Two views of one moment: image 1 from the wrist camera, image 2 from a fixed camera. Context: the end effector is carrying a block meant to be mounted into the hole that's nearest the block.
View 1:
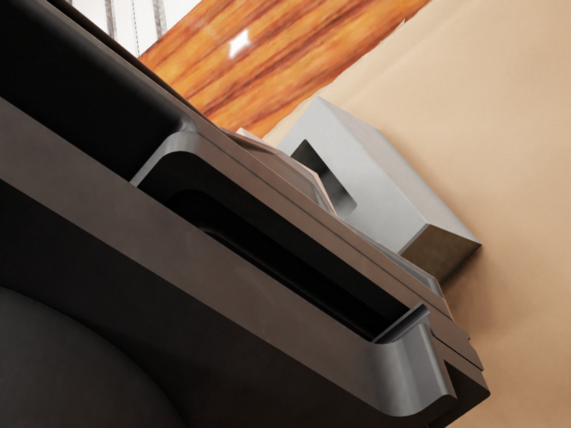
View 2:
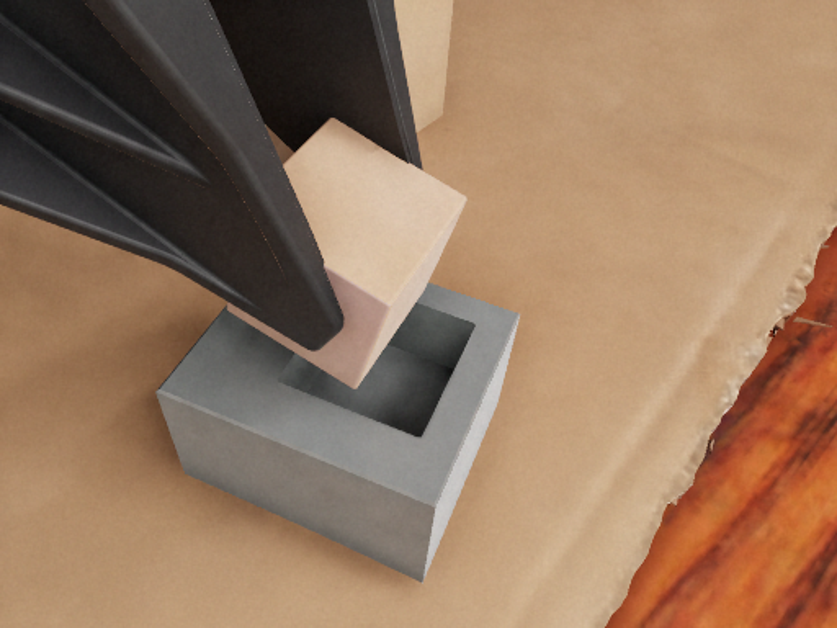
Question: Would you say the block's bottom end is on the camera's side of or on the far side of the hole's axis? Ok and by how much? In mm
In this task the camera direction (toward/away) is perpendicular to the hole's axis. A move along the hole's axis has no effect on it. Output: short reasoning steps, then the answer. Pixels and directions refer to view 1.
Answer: View 1: leading end at (297, 241), hole at (297, 208)
View 2: leading end at (330, 299), hole at (380, 351)
Let g be the gap along the axis, d the offset away from view 1's camera, and s the offset downward in view 1
s ≈ 9.0 mm
In view 1 it looks -2.8 mm out along the axis: 0.66 g + 0.75 d - 0.03 s = -2.8
In view 2 it looks -10.3 mm across the axis (right is positive): 0.99 d - 0.15 s = -10.3
Solving: g = 6.4 mm, d = -9.0 mm
Answer: 9.0 mm to the camera's side
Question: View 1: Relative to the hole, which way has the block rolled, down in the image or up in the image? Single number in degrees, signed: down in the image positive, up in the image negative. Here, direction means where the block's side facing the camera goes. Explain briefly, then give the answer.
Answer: Across its leading end, its midline runs from (262, 274) to (333, 206)
Matched to the hole, that would run from (263, 277) to (332, 203)
So it's rolled about 4° down in the image
Answer: 4
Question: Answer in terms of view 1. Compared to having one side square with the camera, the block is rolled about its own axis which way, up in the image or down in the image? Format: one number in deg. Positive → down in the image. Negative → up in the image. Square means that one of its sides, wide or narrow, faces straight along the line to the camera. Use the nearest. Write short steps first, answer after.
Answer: Across its leading end, its midline runs from (262, 274) to (333, 206)
Square to the camera, that would run from (273, 289) to (321, 193)
So it's rolled about 29° down in the image
Answer: 29
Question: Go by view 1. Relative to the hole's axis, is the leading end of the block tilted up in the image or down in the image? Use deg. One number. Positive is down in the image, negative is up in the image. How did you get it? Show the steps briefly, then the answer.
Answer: Leading end at (297, 241)
10 mm back along its center line: (270, 228)
If it were straight, that would be at (273, 235)
The difference has a component of 6.0 px up in the image
At about 3.81 px/mm, that's 6.0 / 3.81 = 1.6 mm
Its tail end leans asin(1.6 / 10) = 9° that way, so its leading end points down in the image
Answer: 9
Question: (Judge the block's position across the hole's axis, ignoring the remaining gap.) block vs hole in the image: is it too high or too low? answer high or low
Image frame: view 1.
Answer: low
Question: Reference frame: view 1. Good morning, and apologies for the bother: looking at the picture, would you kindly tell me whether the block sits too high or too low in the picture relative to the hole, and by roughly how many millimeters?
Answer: Too low, by 9.0 mm
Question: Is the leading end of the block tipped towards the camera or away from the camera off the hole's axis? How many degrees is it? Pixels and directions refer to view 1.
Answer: 10° towards
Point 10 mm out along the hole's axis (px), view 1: (274, 200)
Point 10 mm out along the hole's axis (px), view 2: (381, 318)
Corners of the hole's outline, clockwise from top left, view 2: (346, 277), (476, 323), (420, 438), (275, 381)
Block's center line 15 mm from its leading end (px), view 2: (344, 253)
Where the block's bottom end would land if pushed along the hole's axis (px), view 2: (331, 320)
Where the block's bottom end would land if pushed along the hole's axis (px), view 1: (311, 245)
